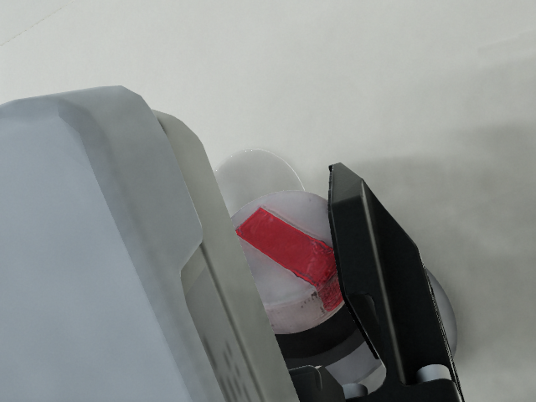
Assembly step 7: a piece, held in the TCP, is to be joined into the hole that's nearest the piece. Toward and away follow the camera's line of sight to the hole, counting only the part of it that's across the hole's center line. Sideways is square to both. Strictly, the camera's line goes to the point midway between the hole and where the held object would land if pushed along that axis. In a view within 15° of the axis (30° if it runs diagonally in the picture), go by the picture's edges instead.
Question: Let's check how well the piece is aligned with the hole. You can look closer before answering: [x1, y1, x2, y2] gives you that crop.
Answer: [140, 122, 420, 402]
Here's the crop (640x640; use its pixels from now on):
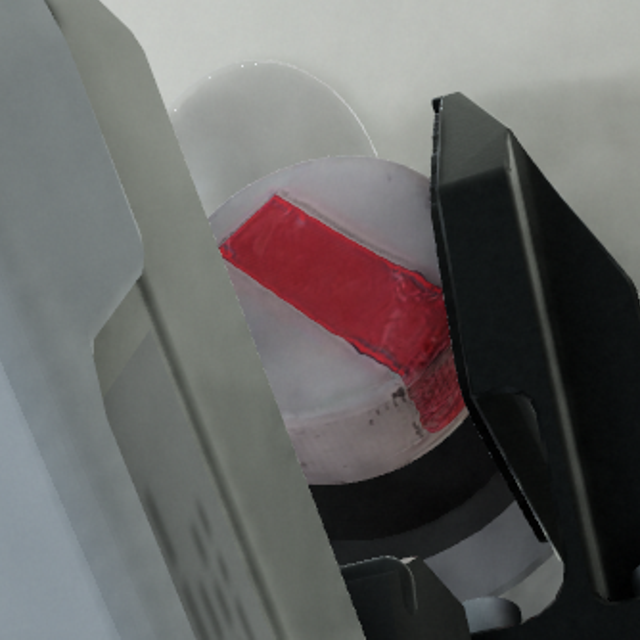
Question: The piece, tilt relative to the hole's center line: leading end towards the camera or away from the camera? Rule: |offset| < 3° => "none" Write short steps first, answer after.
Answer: Leading end at (346, 342)
10 mm back along its center line: (322, 297)
If it were straight, that would be at (323, 298)
The difference has a component of 1.2 px away from the camera
At about 6.56 px/mm, that's 1.2 / 6.56 = 0.2 mm
Its rear end leans asin(0.2 / 10) = 1° that way, so its leading end points towards the camera
=> none
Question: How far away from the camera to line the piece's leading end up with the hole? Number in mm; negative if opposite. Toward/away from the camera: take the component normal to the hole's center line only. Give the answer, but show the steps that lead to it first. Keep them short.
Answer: Leading end at (346, 342), hole at (367, 386)
Gap along the axis ≈ 7.7 mm
Pushed straight in, it lands at (362, 374)
Its miss has a component of 13.2 px away from the camera
Scale that way ≈ 6.47 px/mm
Offset = 13.2 / 6.47 = 2.0 mm
=> -2.0
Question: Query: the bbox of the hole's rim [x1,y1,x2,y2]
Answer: [214, 253, 530, 541]
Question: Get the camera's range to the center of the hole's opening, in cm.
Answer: 17.1 cm
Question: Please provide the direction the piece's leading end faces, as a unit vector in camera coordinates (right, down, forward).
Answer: [0.31, 0.63, 0.71]
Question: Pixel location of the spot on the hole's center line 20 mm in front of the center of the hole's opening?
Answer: (323, 300)
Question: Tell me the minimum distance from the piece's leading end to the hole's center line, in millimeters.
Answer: 2.0 mm
